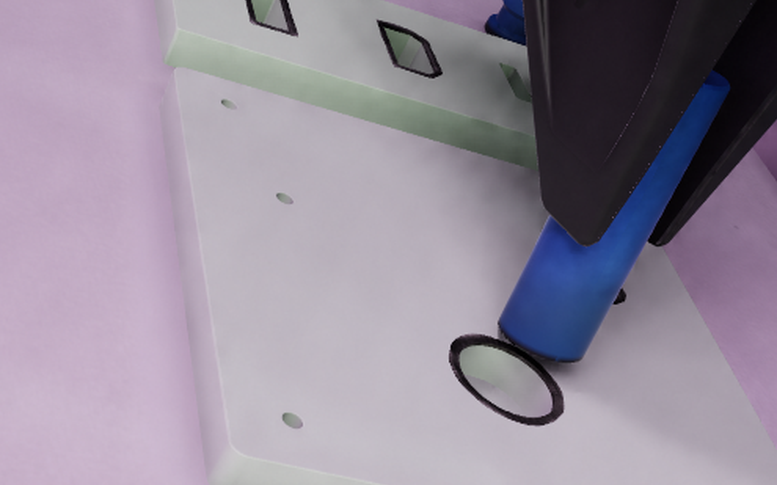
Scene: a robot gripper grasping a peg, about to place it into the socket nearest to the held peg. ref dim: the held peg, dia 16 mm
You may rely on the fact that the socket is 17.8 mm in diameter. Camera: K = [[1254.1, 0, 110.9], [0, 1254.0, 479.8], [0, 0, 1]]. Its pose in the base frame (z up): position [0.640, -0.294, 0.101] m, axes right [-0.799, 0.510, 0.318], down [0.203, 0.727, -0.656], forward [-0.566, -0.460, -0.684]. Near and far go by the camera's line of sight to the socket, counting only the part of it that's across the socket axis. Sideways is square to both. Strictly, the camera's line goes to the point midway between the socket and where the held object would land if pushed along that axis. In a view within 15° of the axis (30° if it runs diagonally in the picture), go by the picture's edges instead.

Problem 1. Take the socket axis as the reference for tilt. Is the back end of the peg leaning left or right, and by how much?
Left, 9°

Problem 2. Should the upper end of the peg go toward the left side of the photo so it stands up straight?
No

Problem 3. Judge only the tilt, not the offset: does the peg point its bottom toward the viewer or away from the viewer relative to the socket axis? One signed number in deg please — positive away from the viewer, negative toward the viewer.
-6

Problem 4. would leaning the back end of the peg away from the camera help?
no

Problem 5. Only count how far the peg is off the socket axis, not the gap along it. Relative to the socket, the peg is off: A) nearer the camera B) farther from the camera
B

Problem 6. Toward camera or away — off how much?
13 mm away from the camera.

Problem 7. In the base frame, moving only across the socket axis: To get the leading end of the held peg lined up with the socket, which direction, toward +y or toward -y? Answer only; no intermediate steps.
+y

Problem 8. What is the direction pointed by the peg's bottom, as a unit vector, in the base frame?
[0.03, 0.18, -0.98]

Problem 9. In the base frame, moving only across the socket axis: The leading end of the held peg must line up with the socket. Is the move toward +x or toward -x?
+x

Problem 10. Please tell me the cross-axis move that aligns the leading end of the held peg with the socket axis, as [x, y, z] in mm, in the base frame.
[12.3, 4.8, 0.0]

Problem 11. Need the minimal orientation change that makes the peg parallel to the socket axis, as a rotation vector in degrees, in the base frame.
[-10, 2, 0]

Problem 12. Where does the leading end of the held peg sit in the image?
[539, 340]

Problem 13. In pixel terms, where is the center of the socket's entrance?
[507, 379]

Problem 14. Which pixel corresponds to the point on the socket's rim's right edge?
[552, 409]

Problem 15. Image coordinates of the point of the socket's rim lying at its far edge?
[523, 357]

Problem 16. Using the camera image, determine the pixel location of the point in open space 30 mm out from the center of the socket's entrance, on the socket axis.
[610, 241]

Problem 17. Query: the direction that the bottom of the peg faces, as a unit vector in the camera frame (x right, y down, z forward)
[-0.24, 0.78, 0.57]

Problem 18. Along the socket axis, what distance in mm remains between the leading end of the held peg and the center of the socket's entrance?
2 mm

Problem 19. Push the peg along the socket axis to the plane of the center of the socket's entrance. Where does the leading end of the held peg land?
[532, 350]
